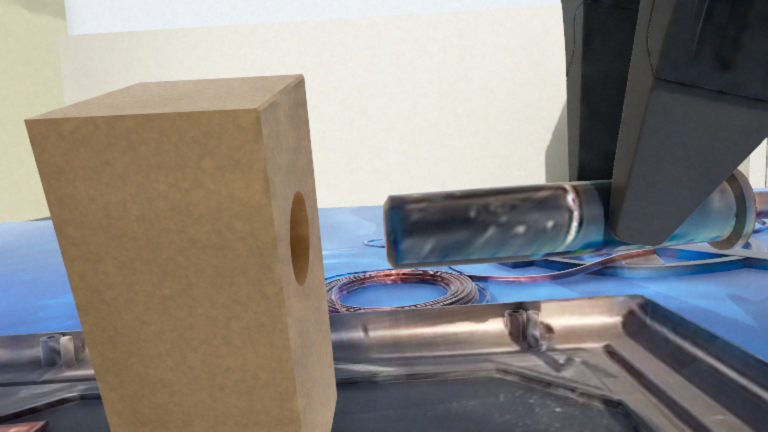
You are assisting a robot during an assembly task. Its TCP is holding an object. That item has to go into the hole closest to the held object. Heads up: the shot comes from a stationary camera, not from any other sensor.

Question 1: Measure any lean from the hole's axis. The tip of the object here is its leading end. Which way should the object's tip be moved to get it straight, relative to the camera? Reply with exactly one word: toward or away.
away
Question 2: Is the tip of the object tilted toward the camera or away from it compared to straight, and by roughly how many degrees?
Toward the camera, 5.7°
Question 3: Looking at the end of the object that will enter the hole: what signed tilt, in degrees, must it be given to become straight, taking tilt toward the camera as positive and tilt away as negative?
-5.7°
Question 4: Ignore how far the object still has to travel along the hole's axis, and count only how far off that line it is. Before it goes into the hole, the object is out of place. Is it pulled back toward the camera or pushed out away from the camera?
Pushed out
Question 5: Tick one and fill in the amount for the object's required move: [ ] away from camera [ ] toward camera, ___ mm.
Toward camera, 1.8 mm
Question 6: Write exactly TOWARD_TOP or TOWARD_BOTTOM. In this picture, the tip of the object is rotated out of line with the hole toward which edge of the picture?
TOWARD_BOTTOM
